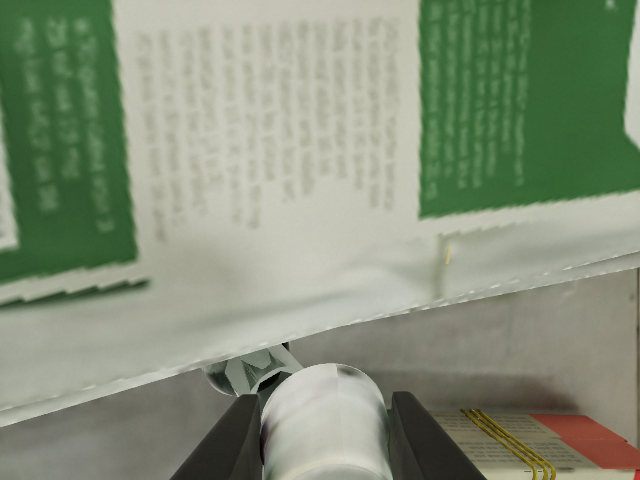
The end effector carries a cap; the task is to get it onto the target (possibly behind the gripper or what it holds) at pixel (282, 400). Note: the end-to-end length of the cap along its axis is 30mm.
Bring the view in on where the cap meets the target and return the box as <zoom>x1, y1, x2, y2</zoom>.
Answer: <zoom>110, 160, 430, 480</zoom>
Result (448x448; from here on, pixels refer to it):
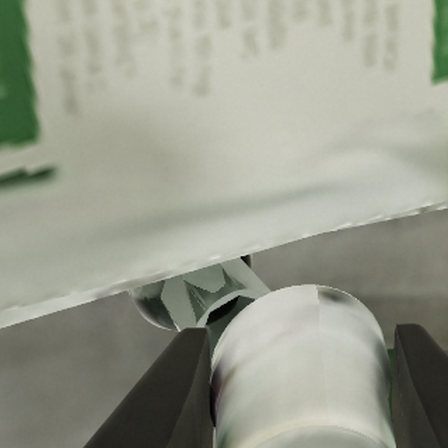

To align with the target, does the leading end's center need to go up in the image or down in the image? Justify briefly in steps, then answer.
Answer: Leading end at (297, 360), target at (241, 337)
Gap along the axis ≈ 40.8 mm
Pushed straight on, it lands at (215, 258)
Its miss has a component of 82.1 px up in the image
Scale that way ≈ 5.73 px/mm
Offset = 82.1 / 5.73 = 14.3 mm
Answer: Down

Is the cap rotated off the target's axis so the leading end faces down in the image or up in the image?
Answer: Up
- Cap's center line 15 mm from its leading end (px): (302, 425)
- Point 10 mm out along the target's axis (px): (258, 361)
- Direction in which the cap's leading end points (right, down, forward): [-0.03, -0.22, 0.97]
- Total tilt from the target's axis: 17 degrees
